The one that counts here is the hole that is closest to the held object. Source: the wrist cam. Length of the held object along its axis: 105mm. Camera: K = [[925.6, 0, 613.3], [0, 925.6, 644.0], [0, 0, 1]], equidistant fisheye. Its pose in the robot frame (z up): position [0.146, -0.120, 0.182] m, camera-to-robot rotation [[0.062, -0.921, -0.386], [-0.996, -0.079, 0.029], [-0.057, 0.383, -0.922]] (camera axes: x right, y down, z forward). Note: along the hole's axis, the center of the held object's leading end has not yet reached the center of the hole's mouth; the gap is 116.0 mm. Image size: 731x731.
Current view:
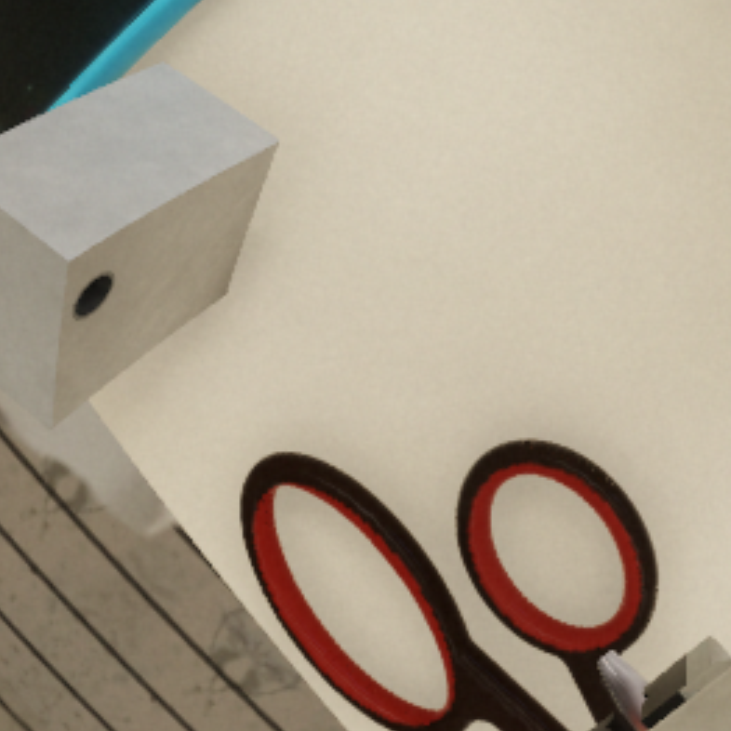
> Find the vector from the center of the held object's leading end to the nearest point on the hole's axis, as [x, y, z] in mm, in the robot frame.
[-4.2, 3.0, -0.8]
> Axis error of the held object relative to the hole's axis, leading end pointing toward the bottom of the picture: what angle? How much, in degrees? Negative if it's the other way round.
-14
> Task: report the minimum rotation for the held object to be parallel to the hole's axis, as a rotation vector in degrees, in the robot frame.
[15, -11, 8]
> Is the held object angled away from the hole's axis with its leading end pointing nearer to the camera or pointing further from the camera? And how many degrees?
14° further
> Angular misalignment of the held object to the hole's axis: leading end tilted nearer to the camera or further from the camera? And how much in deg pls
14° further
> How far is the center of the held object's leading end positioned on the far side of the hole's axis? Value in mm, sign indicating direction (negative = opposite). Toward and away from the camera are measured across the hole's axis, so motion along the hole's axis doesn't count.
-2.6
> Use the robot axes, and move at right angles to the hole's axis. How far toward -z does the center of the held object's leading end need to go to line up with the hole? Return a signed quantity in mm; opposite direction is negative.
+0.8
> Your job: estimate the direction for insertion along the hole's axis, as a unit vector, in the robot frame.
[0.58, 0.82, 0.00]
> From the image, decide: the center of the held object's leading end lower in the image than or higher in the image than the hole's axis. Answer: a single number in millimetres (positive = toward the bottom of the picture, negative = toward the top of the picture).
-4.5
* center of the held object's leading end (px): x=603, y=656
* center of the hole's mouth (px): x=93, y=295
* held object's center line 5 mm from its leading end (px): x=621, y=678
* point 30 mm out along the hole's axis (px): x=207, y=384
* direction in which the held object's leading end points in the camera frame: [-0.62, -0.78, 0.06]
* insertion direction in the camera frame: [-0.78, -0.60, -0.20]
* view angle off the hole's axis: 63°
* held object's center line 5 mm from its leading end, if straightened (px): x=625, y=672
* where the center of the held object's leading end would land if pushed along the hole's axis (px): x=103, y=272
